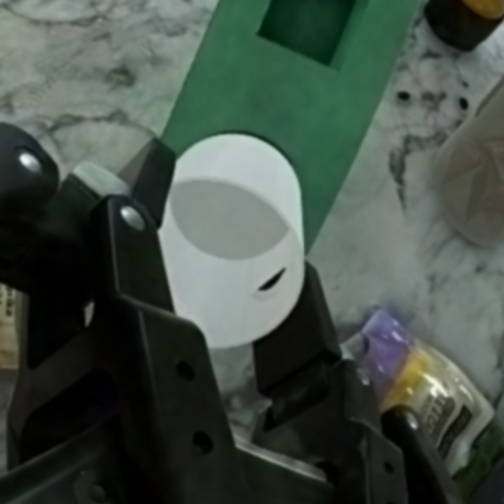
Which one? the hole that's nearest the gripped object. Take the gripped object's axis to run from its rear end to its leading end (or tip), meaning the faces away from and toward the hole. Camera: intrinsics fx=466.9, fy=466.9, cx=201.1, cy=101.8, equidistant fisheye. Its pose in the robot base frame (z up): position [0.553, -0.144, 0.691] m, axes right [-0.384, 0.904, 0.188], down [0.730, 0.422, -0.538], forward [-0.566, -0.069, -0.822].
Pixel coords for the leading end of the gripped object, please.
(232, 199)
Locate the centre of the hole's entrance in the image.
(234, 196)
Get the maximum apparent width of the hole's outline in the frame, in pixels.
129 px
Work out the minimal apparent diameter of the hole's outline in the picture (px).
125 px
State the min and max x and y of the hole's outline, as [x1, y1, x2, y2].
[170, 131, 298, 256]
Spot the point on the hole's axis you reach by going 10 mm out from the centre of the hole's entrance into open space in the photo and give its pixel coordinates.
(233, 204)
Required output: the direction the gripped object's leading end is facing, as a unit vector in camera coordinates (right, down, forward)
[0.19, -0.14, 0.97]
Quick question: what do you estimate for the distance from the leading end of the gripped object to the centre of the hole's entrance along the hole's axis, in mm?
11.5 mm
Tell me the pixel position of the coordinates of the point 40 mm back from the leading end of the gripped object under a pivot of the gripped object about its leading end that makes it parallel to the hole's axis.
(225, 243)
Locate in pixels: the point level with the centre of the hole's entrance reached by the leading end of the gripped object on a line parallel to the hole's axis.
(234, 190)
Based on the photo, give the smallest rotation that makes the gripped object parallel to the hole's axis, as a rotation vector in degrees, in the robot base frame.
[-2, -6, 2]
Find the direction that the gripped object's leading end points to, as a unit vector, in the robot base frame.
[-0.72, 0.04, -0.69]
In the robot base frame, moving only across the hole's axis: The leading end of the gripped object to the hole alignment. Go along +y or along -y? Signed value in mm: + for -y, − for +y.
-0.8
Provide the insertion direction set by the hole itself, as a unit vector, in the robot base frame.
[-0.65, 0.00, -0.76]
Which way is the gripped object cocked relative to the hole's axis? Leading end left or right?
right
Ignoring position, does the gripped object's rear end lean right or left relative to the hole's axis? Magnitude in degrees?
left, 4°
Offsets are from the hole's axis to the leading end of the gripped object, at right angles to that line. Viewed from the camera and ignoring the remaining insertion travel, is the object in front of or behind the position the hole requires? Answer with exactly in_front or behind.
in_front
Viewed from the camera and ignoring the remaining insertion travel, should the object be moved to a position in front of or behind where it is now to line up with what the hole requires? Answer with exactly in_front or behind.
behind
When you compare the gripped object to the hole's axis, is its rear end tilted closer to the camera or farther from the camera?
farther
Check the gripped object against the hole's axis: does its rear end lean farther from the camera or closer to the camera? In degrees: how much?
farther, 5°
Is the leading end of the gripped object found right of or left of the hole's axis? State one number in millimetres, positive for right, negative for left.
-0.3
